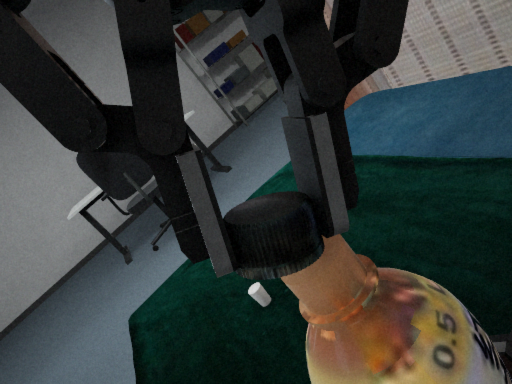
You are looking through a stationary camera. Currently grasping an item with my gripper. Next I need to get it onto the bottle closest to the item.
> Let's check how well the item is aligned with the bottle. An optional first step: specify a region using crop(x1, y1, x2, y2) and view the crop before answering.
crop(190, 190, 380, 380)
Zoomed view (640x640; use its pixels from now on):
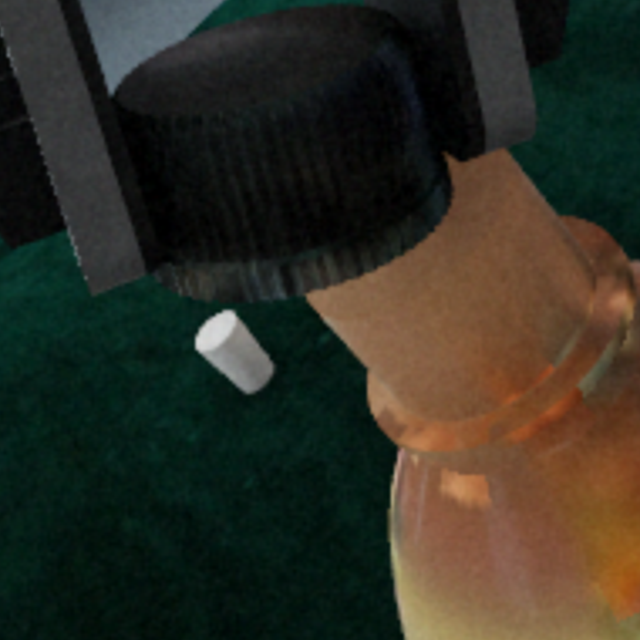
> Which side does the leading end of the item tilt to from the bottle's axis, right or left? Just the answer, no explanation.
left
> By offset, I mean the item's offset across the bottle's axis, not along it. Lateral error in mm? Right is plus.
-7.7 mm
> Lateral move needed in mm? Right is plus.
7.7 mm
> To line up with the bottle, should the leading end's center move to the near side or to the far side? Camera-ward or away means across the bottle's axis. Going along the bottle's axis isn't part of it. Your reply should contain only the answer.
far side
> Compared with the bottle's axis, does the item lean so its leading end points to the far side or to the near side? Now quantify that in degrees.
near side, 1.1 degrees
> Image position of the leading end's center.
(298, 219)
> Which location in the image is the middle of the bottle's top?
(403, 221)
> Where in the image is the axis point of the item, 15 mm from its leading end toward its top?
(259, 75)
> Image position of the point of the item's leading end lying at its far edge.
(260, 169)
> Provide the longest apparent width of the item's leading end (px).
313 px
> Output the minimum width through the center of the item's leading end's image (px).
133 px
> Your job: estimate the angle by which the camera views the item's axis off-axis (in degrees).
65.5 degrees
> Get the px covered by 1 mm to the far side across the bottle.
5.2
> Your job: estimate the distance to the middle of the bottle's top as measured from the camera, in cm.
13.5 cm
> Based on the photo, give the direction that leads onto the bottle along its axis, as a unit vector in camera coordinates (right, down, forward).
[0.61, 0.73, 0.31]
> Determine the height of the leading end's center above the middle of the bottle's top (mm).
8.8 mm
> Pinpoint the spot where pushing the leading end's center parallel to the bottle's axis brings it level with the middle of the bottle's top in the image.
(351, 281)
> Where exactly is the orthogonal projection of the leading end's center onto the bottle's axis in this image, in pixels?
(352, 160)
